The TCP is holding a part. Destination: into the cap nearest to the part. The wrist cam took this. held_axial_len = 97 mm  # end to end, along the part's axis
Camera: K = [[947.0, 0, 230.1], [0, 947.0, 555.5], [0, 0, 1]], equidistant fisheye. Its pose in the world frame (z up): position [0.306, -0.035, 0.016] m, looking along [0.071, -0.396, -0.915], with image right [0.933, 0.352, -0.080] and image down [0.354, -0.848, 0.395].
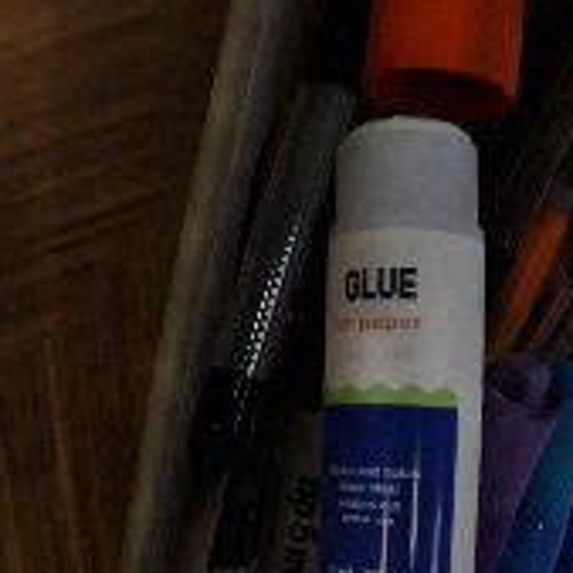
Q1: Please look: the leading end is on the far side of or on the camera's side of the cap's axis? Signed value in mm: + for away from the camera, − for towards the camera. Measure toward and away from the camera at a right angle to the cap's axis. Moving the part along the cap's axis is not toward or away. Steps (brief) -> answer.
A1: Leading end at (407, 136), cap at (438, 96)
Gap along the axis ≈ 9.6 mm
Pushed straight in, it lands at (412, 87)
Its miss has a component of 6.0 px towards the camera
Scale that way ≈ 2.02 px/mm
Offset = 6.0 / 2.02 = 3.0 mm
Answer: -3.0

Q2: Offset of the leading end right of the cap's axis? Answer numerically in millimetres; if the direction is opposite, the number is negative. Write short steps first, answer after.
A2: Leading end at (407, 136), cap at (438, 96)
Gap along the axis ≈ 9.6 mm
Pushed straight in, it lands at (412, 87)
Its miss has a component of 27.4 px left
Scale that way ≈ 5.68 px/mm
Offset = 27.4 / 5.68 = 4.8 mm
Answer: -4.8

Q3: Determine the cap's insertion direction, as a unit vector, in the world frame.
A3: [-0.24, 0.93, -0.28]

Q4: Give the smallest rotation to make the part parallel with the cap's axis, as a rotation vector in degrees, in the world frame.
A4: [3, -1, -6]

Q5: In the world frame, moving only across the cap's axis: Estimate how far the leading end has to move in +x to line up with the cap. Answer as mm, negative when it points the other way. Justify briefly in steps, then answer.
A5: Move right ≈ 4.8 mm, along [0.95, 0.28, 0.11]
Move away from the camera ≈ 3.0 mm, along [0.18, -0.24, -0.95]
x: 4.8 × 0.95 + 3.0 × 0.18 = 5.1 mm
Answer: 5.1

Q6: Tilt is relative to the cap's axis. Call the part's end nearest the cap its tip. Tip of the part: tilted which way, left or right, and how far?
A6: 6° to the left

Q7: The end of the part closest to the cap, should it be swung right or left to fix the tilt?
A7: It should be swung right.

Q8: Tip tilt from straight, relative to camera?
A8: 2° away from the camera.

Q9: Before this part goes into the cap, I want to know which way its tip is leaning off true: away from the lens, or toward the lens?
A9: Away from the lens
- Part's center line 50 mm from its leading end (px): (406, 421)
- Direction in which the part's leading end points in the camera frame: [0.02, -1.00, -0.08]
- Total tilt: 7°
